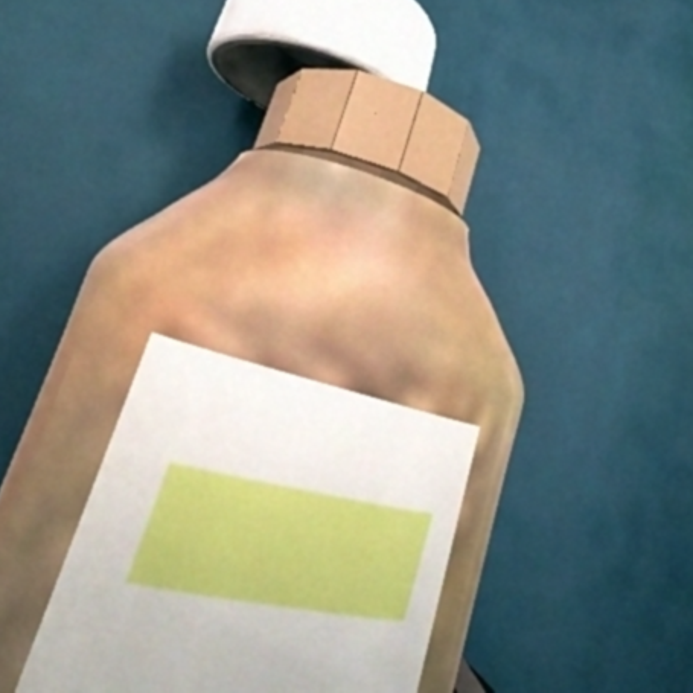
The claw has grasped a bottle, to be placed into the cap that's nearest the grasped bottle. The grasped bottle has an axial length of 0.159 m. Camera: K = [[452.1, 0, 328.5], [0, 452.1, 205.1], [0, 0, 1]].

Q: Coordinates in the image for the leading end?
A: (374, 126)

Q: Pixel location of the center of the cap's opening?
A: (312, 96)

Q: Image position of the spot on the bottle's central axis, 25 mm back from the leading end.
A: (329, 264)

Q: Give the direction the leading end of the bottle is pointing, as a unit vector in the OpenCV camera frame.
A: [0.31, -0.93, 0.19]

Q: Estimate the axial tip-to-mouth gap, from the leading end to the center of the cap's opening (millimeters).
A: 4.8

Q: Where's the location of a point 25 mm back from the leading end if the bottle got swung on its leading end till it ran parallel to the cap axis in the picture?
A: (333, 266)

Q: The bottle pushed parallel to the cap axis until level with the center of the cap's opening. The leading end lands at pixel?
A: (381, 100)

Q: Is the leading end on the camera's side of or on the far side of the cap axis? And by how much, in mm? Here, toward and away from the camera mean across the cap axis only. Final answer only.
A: 8.7 mm to the camera's side

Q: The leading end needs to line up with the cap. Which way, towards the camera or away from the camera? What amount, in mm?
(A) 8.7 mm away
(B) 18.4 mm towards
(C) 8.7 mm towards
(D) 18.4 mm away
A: A

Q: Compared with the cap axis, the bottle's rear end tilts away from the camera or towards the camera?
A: Towards

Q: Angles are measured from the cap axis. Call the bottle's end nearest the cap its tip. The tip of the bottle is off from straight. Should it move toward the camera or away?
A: toward

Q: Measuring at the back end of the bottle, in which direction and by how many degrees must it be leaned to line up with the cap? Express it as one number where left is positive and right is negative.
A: -2°

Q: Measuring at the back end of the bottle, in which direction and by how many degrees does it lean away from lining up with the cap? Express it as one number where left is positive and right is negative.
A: +2°

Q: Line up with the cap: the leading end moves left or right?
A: Left

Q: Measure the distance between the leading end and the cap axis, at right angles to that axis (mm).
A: 15.1
